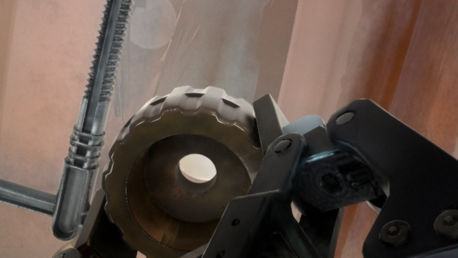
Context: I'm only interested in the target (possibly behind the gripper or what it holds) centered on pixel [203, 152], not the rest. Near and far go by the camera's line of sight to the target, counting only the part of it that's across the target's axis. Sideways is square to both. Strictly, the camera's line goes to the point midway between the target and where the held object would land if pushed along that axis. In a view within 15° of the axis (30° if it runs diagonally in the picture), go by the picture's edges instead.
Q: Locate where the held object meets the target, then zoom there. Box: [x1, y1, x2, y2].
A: [80, 8, 330, 258]
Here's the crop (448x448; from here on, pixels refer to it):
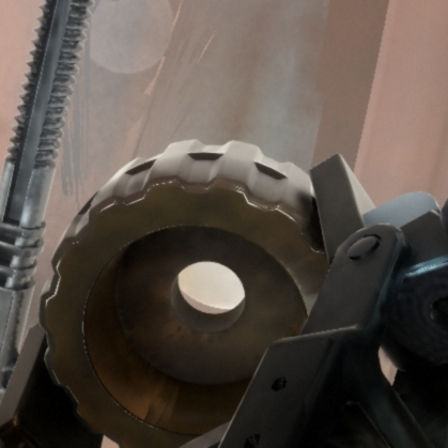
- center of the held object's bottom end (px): (213, 278)
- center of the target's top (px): (221, 259)
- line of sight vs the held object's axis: 19°
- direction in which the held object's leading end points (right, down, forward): [0.05, -0.25, 0.97]
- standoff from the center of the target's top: 5.3 mm
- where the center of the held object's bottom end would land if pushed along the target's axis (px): (217, 269)
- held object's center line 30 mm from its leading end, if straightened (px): (188, 342)

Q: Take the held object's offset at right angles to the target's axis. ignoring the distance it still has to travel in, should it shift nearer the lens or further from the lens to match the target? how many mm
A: nearer the lens, 2.5 mm

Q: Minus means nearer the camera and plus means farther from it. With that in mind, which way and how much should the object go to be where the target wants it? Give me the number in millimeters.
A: -2.5 mm

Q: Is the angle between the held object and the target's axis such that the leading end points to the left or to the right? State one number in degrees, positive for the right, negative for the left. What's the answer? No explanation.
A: -1

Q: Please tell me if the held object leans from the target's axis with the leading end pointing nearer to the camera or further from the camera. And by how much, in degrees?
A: further, 5°

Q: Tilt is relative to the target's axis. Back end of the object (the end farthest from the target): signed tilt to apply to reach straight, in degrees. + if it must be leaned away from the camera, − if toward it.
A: 5°
